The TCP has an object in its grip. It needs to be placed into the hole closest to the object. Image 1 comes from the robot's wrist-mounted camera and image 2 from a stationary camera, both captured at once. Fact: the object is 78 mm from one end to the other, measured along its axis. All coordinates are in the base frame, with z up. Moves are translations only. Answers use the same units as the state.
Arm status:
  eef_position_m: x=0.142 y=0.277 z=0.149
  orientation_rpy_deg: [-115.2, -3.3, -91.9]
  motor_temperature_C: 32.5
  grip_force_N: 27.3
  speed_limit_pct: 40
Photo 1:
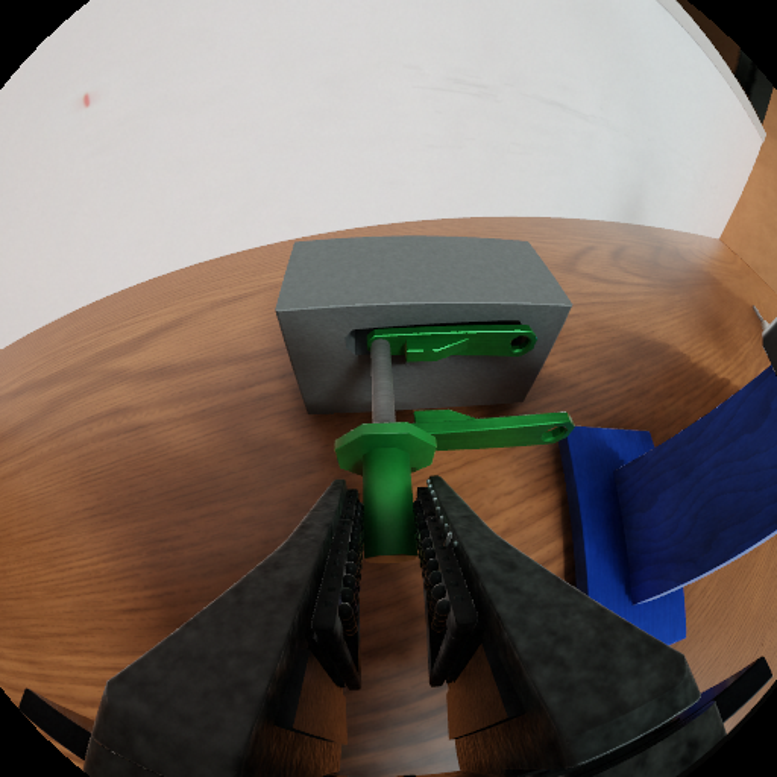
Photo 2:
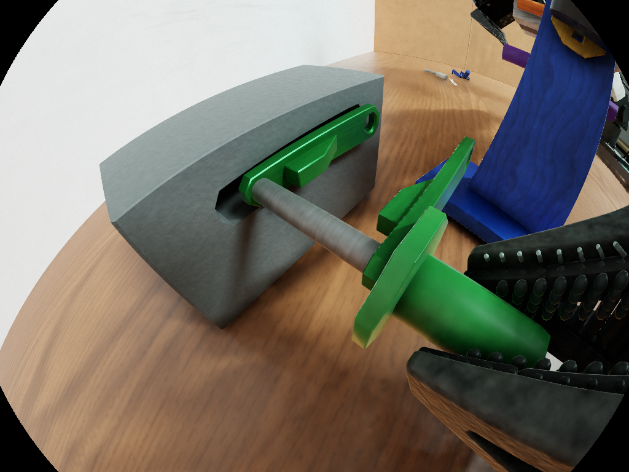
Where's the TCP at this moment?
x=0.142 y=0.277 z=0.149
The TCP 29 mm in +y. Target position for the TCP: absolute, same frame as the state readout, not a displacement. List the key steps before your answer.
Now at x=0.142 y=0.277 z=0.149
Move by x=0.000 y=0.029 z=0.000
x: 0.142 + 0.000 = 0.142
y: 0.277 + 0.029 = 0.306
z: 0.149 + 0.000 = 0.149
=> x=0.142 y=0.306 z=0.149
